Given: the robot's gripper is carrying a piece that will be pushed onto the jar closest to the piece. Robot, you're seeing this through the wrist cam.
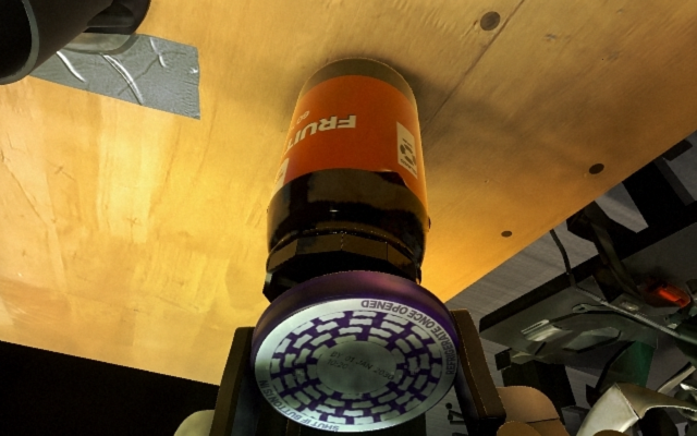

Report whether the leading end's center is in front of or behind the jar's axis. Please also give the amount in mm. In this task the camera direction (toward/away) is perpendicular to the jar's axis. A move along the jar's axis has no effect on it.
in front, 6 mm
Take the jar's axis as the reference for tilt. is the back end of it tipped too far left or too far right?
right
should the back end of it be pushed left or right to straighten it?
left
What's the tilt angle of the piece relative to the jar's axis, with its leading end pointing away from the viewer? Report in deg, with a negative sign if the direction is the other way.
18.0
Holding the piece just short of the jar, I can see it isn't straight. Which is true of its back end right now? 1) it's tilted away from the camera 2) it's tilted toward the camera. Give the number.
2
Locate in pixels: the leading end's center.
(355, 349)
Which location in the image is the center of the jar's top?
(341, 298)
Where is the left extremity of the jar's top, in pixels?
(262, 292)
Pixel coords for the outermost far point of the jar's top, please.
(340, 332)
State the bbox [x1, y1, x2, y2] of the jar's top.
[263, 250, 420, 332]
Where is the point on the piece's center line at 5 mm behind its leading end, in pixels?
(355, 362)
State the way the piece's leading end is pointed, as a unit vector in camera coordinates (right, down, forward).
[-0.03, -0.51, 0.86]
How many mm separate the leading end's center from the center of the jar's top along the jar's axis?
22 mm
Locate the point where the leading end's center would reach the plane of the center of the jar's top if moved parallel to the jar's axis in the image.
(358, 290)
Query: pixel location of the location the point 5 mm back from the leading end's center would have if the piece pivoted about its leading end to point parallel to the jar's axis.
(354, 365)
